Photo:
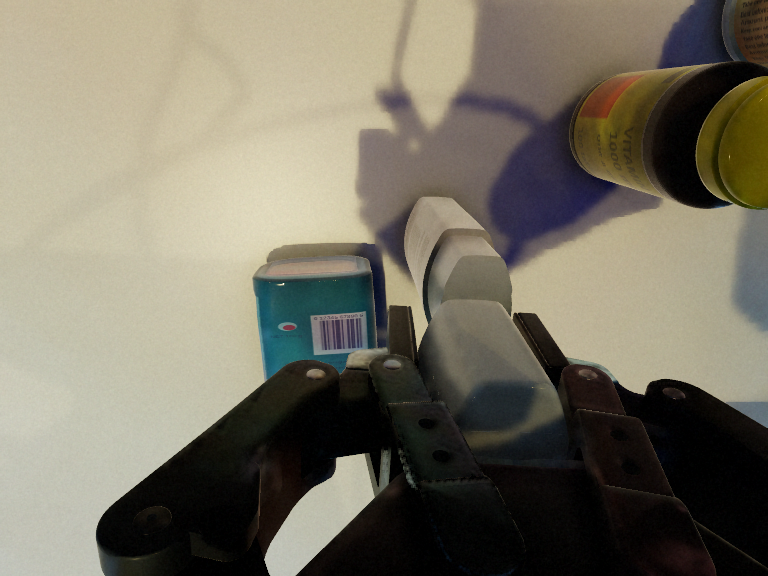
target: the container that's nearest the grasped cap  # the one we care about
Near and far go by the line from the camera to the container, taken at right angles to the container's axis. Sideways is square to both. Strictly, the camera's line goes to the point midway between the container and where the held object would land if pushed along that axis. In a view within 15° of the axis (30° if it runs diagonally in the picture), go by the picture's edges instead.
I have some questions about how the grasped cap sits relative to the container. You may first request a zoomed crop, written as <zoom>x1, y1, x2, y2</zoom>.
<zoom>280, 180, 620, 520</zoom>
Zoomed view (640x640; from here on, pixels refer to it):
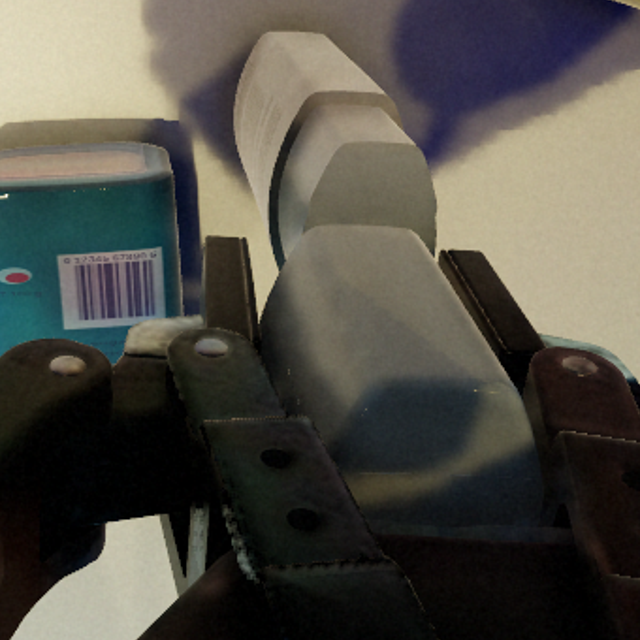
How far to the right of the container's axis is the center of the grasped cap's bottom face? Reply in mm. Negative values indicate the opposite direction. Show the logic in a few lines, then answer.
Leading end at (345, 359), container at (368, 249)
Gap along the axis ≈ 25.9 mm
Pushed straight on, it lands at (317, 288)
Its miss has a component of 63.1 px left
Scale that way ≈ 5.6 px/mm
Offset = 63.1 / 5.6 = 11.3 mm
So: -11.3
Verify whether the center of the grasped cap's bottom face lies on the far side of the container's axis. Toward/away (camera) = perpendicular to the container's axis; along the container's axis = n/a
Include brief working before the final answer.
Leading end at (345, 359), container at (368, 249)
Gap along the axis ≈ 25.9 mm
Pushed straight on, it lands at (317, 288)
Its miss has a component of 14.3 px to the far side
Scale that way ≈ 5.02 px/mm
Offset = 14.3 / 5.02 = 2.8 mm
So: yes
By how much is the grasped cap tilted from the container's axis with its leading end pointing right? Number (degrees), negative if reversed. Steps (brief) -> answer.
Leading end at (345, 359)
30 mm back along its center line: (390, 481)
If it were straight, that would be at (392, 477)
The difference has a component of 3.9 px left
At about 7.94 px/mm, that's 3.9 / 7.94 = 0.5 mm
Its tail end leans asin(0.5 / 30) = 1° that way, so its leading end points right
So: 1
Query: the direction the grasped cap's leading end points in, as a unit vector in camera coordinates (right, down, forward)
[-0.04, -0.36, 0.93]
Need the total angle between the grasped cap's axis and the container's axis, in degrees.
1
